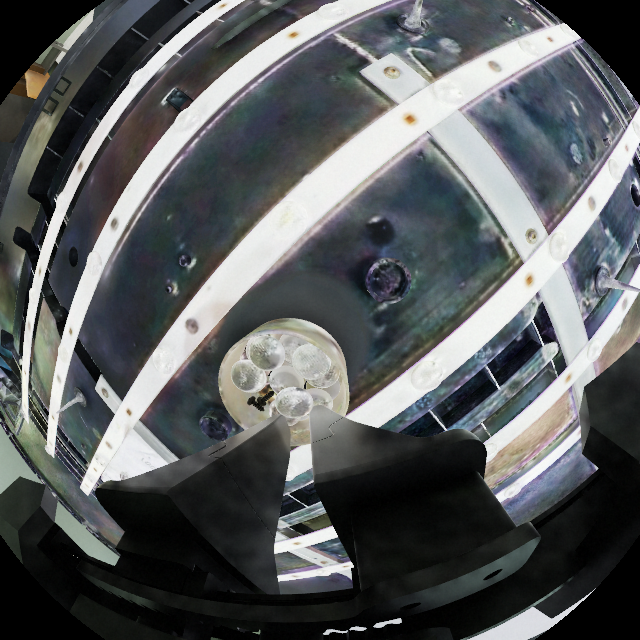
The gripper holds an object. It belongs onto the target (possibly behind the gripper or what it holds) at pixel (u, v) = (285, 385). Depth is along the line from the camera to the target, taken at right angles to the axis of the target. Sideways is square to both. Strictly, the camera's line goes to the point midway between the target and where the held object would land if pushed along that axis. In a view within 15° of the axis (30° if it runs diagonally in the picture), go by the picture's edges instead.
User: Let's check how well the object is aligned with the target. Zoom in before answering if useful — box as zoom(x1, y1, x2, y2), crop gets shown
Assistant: zoom(240, 340, 340, 440)
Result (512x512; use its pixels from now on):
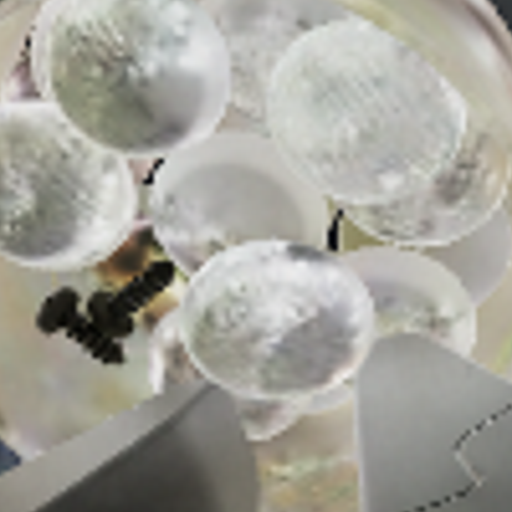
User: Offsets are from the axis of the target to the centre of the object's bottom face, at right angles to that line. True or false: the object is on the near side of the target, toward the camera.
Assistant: False
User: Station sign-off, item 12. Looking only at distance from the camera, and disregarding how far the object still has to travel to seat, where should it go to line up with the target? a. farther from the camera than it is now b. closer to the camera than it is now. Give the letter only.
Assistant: b
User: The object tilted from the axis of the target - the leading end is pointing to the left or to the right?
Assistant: Left
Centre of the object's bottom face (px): (276, 315)
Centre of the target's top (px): (230, 233)
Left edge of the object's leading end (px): (181, 290)
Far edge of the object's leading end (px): (247, 383)
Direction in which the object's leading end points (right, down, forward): [-0.07, -0.37, 0.93]
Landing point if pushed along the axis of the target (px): (291, 272)
